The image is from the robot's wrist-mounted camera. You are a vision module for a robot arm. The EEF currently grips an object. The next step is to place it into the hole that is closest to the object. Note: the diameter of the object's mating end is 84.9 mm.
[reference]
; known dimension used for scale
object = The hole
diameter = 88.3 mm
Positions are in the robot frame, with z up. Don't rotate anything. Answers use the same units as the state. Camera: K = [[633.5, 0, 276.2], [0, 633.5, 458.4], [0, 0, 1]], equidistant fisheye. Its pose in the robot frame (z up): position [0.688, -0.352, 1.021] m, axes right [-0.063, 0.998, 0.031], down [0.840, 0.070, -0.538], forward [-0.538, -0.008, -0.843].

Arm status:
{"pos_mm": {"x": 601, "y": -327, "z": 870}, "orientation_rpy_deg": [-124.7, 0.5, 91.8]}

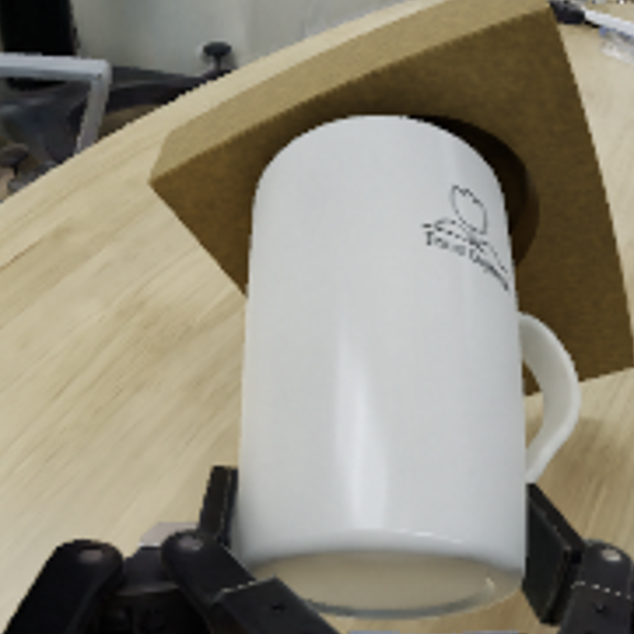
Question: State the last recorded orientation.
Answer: [-124.7, 0.5, 91.8]
